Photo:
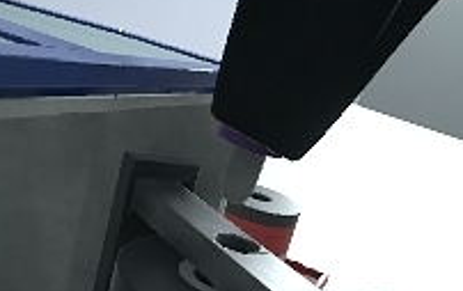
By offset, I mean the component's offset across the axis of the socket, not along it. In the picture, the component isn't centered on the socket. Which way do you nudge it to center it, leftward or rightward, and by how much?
Rightward, 4.3 mm
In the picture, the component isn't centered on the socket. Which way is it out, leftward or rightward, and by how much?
Leftward, 4.3 mm
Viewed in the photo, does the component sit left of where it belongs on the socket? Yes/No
Yes
